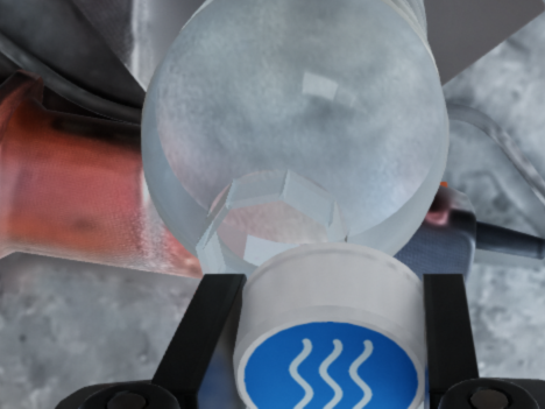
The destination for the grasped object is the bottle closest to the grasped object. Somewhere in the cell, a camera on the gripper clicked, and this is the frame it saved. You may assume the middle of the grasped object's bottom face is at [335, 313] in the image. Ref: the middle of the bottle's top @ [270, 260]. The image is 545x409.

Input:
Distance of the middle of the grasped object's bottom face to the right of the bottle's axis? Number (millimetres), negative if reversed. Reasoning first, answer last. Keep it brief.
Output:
Leading end at [335, 313], bottle at [270, 260]
Gap along the axis ≈ 11.4 mm
Pushed straight on, it lands at [338, 278]
Its miss has a component of 69.9 px to the right
Scale that way ≈ 5.72 px/mm
Offset = 69.9 / 5.72 = 12.2 mm
So: 12.2
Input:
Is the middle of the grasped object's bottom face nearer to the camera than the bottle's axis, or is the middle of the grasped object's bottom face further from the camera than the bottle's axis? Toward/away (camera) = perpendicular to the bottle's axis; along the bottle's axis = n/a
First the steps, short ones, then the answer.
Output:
Leading end at [335, 313], bottle at [270, 260]
Gap along the axis ≈ 11.4 mm
Pushed straight on, it lands at [338, 278]
Its miss has a component of 8.7 px further from the camera
Scale that way ≈ 5.1 px/mm
Offset = 8.7 / 5.1 = 1.7 mm
So: Further
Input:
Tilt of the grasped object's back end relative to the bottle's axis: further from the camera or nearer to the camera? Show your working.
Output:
If it were straight, the grasped object would be seen about 31° from end-on
It's seen about 47° from end-on
Its back end leans 47 - 31 = 16° further from the camera, so its leading end points nearer to the camera
So: Further
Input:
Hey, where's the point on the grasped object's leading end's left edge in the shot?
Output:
[238, 301]
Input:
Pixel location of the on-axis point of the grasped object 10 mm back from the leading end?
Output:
[331, 361]
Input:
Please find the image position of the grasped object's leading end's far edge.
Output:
[323, 377]
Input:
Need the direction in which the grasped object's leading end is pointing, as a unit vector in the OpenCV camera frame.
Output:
[0.01, -0.54, 0.84]
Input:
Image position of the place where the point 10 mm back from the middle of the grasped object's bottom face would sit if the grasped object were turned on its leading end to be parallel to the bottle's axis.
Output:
[332, 348]
